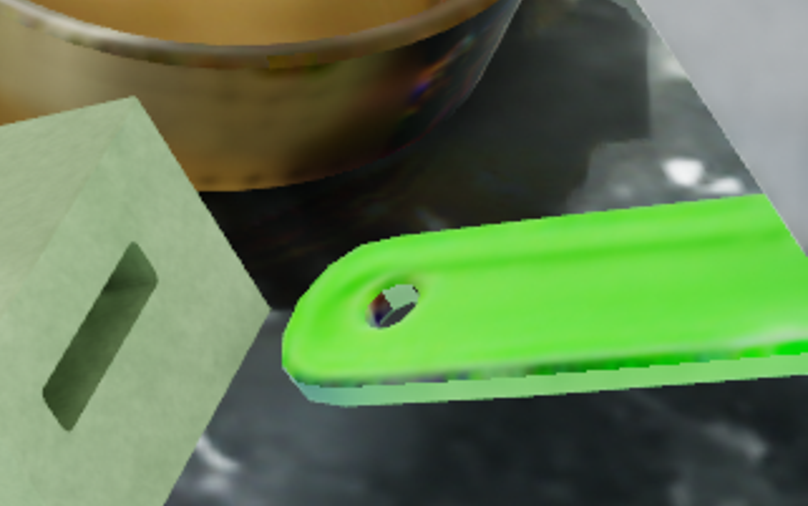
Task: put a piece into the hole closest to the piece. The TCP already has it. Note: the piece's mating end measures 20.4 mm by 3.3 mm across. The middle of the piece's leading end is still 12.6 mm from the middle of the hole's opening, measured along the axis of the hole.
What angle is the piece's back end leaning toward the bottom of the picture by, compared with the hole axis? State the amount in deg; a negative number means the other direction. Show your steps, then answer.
Leading end at (295, 327)
50 mm back along its center line: (778, 283)
If it were straight, that would be at (771, 249)
The difference has a component of 34.7 px toward the bottom of the picture
At about 11.72 px/mm, that's 34.7 / 11.72 = 3.0 mm
Its back end leans asin(3.0 / 50) = 3° that way, so its leading end points toward the top of the picture
Answer: 3
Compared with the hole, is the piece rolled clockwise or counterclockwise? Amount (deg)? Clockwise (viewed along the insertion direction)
5° counterclockwise
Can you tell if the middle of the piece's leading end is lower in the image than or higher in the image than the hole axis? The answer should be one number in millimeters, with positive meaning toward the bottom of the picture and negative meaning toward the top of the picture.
2.4
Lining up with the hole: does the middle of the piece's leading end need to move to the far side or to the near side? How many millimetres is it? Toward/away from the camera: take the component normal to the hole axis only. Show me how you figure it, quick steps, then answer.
Leading end at (295, 327), hole at (101, 334)
Gap along the axis ≈ 12.6 mm
Pushed straight in, it lands at (189, 345)
Its miss has a component of 84.8 px to the far side
Scale that way ≈ 6.33 px/mm
Offset = 84.8 / 6.33 = 13.4 mm
Answer: 13.4 mm to the near side
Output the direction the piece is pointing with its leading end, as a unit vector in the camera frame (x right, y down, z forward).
[-0.78, 0.12, 0.62]
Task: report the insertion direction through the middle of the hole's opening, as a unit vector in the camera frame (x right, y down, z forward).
[-0.76, 0.18, 0.62]
